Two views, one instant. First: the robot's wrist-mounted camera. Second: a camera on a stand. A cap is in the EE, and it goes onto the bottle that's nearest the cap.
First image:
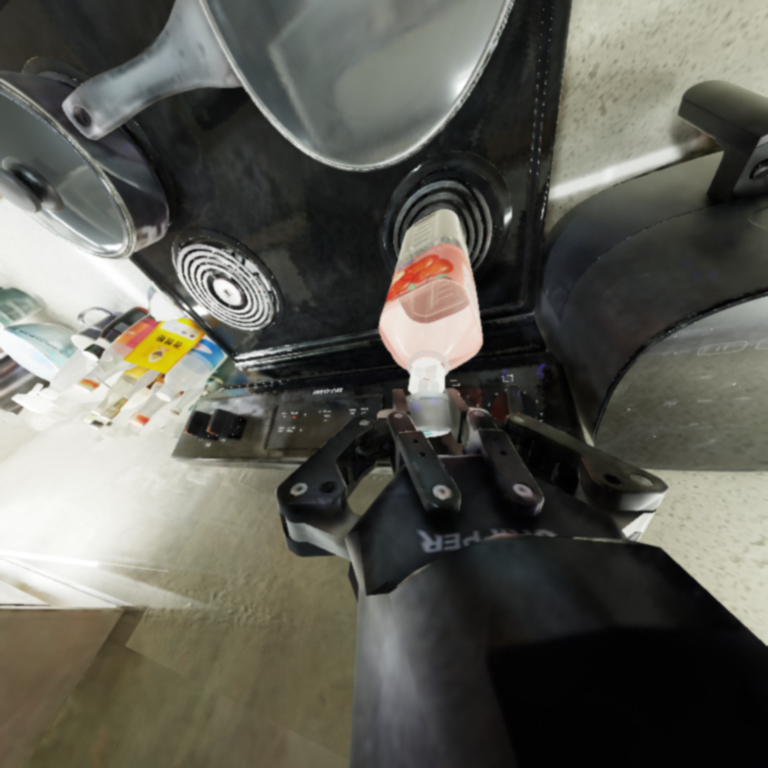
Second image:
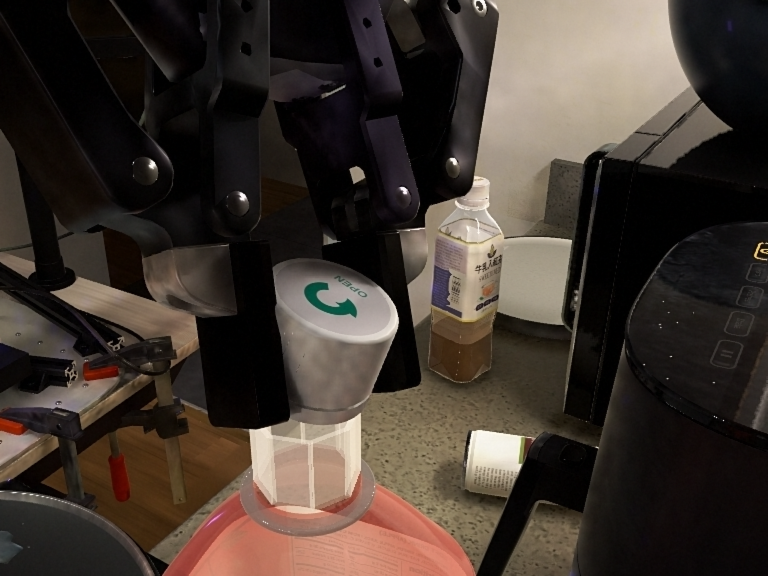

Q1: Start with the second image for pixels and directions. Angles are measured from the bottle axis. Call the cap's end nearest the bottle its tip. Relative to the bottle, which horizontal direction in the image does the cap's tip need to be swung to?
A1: Right
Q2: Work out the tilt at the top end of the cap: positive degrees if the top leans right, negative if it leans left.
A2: +18°
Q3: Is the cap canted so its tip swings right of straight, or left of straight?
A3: Left
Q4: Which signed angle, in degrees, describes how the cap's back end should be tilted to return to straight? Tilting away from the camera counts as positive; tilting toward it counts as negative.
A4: +7°
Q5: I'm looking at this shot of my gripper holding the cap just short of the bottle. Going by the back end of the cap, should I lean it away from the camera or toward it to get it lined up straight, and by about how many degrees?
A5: Away from the camera, 7°
